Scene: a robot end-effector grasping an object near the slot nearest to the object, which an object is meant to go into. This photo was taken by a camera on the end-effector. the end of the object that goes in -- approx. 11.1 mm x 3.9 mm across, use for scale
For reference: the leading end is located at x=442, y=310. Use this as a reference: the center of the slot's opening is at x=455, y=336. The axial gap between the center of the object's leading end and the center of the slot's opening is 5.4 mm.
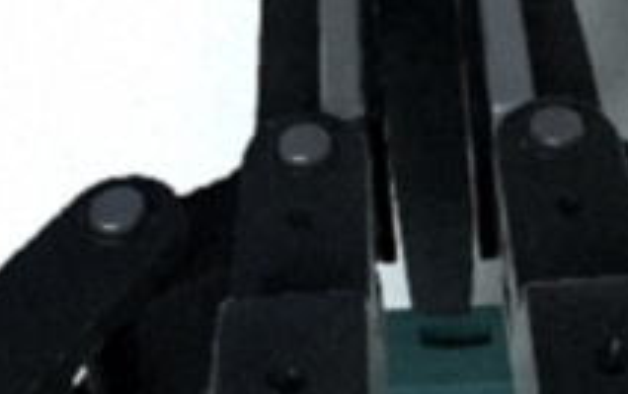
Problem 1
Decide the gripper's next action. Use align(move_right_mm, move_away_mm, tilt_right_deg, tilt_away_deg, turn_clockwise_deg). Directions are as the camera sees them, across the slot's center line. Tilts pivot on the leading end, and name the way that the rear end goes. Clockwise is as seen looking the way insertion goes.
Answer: align(1.8, -0.4, 0, 9, -5)
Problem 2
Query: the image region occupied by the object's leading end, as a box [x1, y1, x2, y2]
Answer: [412, 298, 472, 321]
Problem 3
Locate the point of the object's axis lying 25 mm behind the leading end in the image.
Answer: x=436, y=215
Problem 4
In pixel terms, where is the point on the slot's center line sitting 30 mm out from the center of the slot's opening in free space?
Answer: x=446, y=196
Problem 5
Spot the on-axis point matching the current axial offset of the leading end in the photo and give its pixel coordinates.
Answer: x=453, y=312
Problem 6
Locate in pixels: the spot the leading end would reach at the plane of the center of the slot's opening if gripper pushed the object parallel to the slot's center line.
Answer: x=443, y=334
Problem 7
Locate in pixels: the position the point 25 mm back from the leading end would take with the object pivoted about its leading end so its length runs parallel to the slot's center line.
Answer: x=434, y=193
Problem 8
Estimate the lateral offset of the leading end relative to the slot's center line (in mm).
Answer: 2
